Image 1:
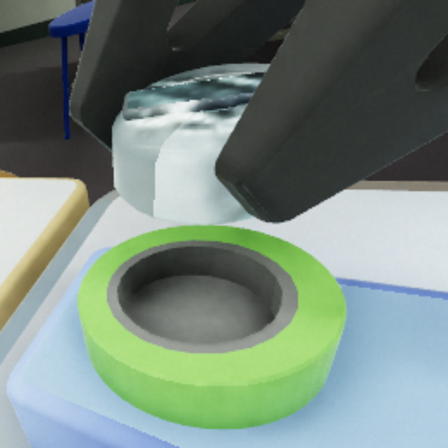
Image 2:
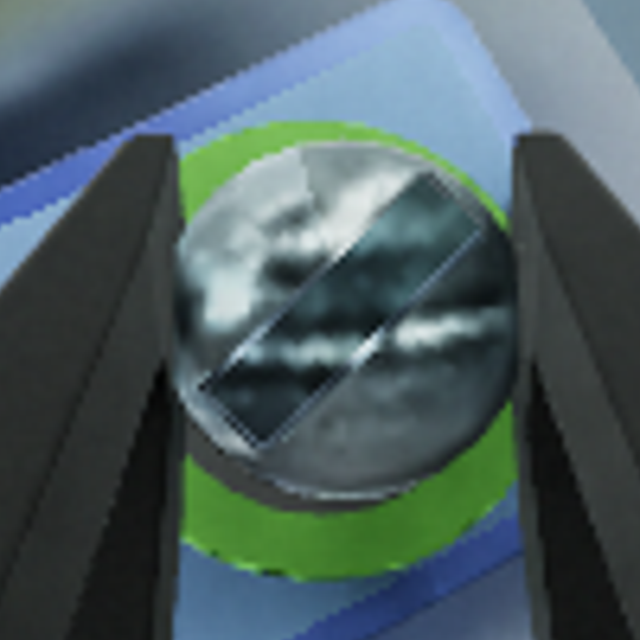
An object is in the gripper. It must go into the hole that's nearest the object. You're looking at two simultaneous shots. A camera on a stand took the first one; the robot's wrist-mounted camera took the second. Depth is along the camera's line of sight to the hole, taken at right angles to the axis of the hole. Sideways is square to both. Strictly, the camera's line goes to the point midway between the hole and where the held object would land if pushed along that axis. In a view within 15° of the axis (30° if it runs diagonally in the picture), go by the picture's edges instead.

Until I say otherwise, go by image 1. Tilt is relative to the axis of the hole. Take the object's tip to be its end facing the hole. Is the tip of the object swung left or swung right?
It's swung left.
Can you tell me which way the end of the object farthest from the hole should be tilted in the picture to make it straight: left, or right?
Left
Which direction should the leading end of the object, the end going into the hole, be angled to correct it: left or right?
right
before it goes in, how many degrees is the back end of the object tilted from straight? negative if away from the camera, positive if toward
+3°
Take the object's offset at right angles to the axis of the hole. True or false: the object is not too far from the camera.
False
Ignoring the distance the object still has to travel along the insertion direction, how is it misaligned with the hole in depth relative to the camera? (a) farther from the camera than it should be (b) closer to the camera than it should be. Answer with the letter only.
a
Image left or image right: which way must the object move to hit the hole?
Image left
